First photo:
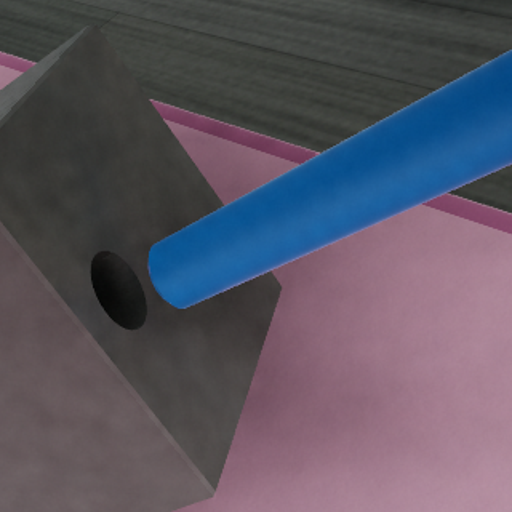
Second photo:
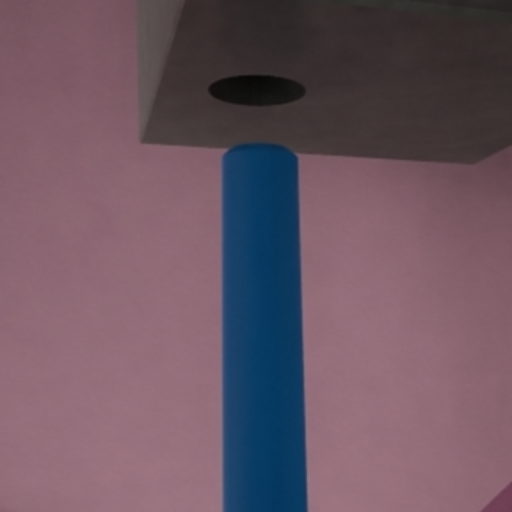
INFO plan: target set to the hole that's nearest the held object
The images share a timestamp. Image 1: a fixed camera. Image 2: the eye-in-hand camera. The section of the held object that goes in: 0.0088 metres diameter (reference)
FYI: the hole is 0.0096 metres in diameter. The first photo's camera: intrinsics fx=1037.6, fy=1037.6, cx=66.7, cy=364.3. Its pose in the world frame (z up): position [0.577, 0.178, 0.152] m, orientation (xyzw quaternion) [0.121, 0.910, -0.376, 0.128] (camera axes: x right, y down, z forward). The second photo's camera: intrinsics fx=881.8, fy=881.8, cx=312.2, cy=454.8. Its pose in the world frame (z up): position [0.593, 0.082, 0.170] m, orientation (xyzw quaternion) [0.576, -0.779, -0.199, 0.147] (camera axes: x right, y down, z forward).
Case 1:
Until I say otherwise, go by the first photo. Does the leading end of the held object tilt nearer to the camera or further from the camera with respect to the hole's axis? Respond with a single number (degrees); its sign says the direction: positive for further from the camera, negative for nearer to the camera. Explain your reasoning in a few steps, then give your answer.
If it were straight, the held object would be seen about 61° from end-on
It's seen about 62° from end-on
Its rear end leans 62 - 61 = 1° further from the camera, so its leading end points nearer to the camera
Answer: -1
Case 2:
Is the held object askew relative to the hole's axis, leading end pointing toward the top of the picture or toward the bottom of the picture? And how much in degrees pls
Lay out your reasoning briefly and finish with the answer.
Leading end at [164, 278]
30 mm back along its center line: [421, 152]
If it were straight, that would be at [418, 148]
The difference has a component of 4.7 px toward the bottom of the picture
At about 10.77 px/mm, that's 4.7 / 10.77 = 0.4 mm
Its rear end leans asin(0.4 / 30) = 1° that way, so its leading end points toward the top of the picture
Answer: Up, 1°
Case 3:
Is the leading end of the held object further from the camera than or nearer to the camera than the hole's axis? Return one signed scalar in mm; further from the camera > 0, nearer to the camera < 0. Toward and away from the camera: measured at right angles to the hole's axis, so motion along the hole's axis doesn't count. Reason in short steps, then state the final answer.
The first photo: leading end at [164, 278], hole at [119, 290]
The second photo: leading end at [259, 150], hole at [257, 91]
Let g be the gap along the axis, d the offset away from the first photo's camera, and s the offset downward in the first photo
s ≈ 1.2 mm
In the first photo it looks 5.0 mm out along the axis: 0.85 g + 0.52 d = 5.0
In the second photo it looks 0.2 mm across the axis (right is positive): 0.85 d - 0.52 s = 0.2
Solving: g = 5.3 mm, d = 1.0 mm
Answer: +1.0
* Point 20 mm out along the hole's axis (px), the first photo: [270, 211]
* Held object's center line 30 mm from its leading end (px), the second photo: [264, 444]
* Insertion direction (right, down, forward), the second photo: [0.00, -1.00, -0.09]
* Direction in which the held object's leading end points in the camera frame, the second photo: [-0.01, -0.99, -0.11]
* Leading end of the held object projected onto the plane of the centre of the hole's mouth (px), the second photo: [259, 96]
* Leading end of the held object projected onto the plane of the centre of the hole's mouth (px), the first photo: [128, 297]
